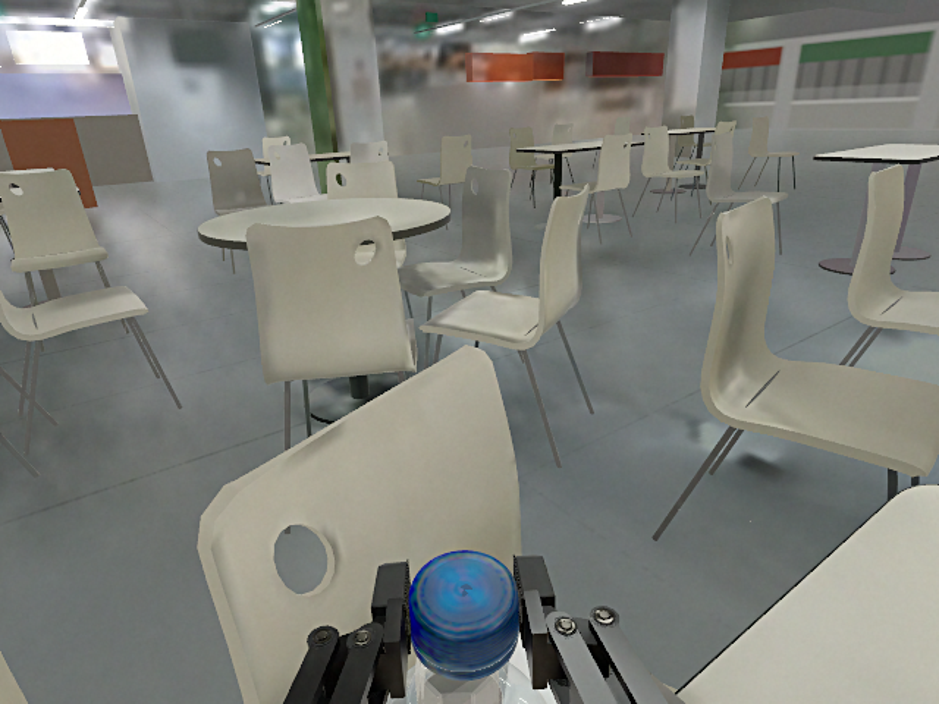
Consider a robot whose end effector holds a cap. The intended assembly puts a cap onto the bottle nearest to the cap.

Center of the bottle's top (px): (457, 658)
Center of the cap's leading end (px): (464, 630)
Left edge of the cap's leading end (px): (410, 634)
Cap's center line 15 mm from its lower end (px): (463, 594)
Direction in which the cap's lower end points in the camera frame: [0.02, 0.89, 0.45]
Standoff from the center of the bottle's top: 11 mm
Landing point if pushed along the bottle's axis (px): (466, 657)
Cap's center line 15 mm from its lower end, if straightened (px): (462, 591)
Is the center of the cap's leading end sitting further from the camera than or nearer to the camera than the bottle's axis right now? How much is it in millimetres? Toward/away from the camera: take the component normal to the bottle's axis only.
0 mm
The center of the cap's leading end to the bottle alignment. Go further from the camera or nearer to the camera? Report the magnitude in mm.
0 mm
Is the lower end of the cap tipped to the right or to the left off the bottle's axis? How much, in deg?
Left, 1 deg
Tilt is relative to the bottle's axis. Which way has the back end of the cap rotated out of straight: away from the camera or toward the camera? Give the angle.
Toward the camera, 3°
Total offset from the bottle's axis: 3 mm
